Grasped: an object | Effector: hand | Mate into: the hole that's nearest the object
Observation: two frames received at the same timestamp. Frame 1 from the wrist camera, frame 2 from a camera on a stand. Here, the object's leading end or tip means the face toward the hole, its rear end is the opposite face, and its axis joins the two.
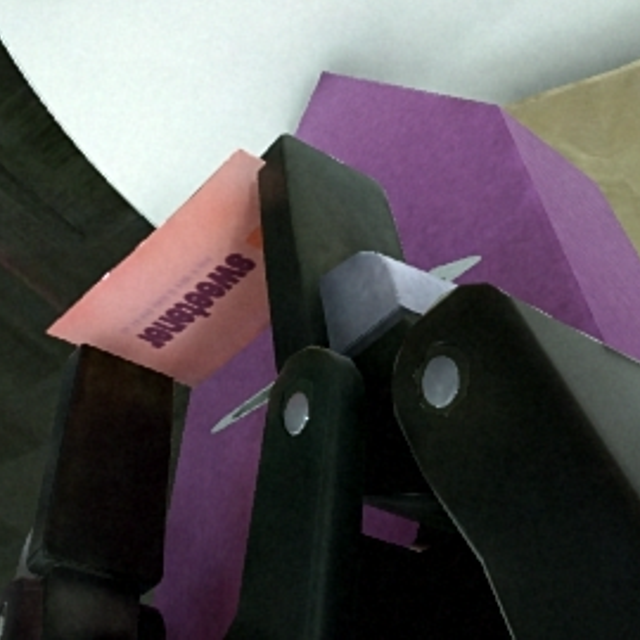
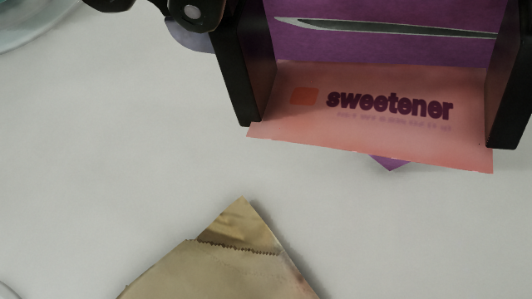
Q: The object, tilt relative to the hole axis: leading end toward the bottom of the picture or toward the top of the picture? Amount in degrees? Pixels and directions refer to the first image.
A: Up, 8 degrees
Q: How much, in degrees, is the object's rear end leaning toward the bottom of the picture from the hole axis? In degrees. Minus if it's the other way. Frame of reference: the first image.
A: 8
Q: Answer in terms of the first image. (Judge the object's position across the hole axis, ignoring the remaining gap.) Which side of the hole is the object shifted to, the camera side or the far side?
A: The camera side, 4.5 mm.
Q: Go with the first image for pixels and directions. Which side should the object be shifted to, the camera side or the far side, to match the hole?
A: The far side, 4.5 mm.
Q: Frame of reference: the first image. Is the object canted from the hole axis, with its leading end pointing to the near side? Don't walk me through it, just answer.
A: No
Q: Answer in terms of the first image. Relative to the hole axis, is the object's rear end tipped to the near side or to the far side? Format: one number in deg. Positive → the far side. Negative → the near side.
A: -5
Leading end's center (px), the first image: (281, 317)
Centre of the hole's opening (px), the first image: (326, 355)
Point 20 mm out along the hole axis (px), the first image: (249, 305)
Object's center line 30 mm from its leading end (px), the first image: (147, 259)
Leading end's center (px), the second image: (376, 62)
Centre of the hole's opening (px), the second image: (397, 28)
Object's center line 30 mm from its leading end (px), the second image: (363, 143)
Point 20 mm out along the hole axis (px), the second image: (388, 81)
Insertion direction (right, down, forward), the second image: [0.24, -0.89, 0.38]
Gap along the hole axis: 15.0 mm
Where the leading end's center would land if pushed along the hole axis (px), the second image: (383, 22)
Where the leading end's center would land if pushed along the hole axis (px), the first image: (340, 356)
